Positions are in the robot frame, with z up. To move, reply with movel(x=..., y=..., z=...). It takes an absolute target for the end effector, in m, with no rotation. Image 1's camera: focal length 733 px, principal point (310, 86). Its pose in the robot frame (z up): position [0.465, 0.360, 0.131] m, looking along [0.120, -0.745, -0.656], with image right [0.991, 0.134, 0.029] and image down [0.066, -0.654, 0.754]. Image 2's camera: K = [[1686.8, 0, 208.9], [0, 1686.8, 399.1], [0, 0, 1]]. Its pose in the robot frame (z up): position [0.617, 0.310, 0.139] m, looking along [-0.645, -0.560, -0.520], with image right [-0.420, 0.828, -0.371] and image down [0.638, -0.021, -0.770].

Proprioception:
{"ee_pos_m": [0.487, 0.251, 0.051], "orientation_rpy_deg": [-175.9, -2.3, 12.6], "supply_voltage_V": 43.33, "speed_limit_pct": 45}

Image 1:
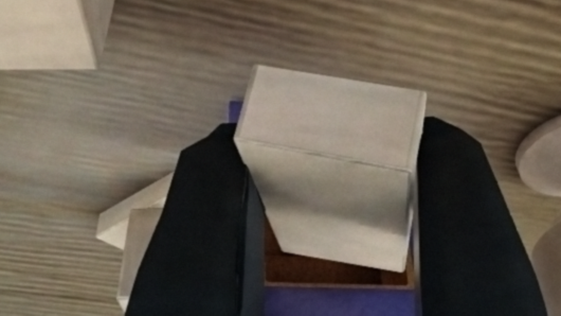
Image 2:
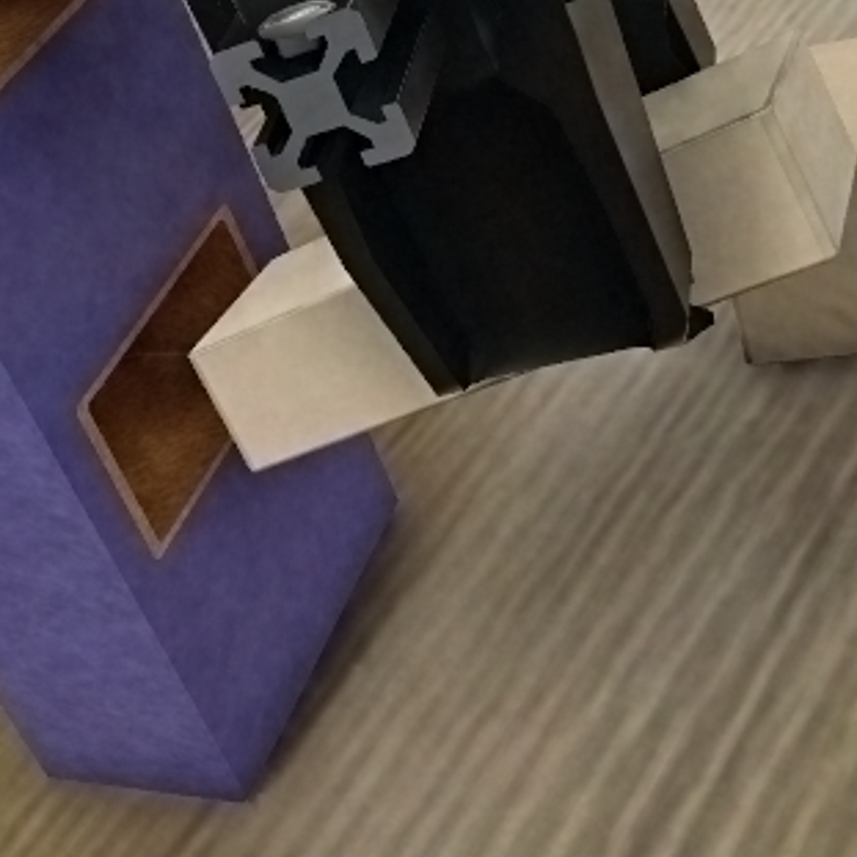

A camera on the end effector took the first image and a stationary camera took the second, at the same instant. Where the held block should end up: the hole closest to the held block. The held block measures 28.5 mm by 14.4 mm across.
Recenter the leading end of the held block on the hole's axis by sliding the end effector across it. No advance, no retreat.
movel(x=0.486, y=0.251, z=0.049)
